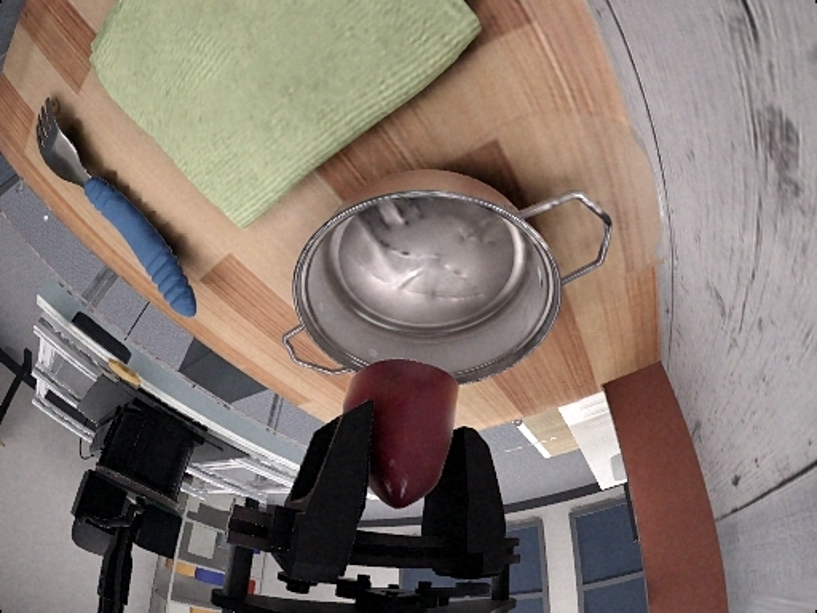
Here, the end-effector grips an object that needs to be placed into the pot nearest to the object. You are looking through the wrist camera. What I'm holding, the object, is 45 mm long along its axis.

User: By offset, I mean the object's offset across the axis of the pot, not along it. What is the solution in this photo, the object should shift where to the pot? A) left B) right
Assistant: B
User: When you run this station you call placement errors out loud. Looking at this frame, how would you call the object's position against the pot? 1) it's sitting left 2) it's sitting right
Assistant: 1
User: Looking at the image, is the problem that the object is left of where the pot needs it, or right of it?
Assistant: It's left of it.
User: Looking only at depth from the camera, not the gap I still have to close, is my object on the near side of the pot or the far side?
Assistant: It's on the far side.
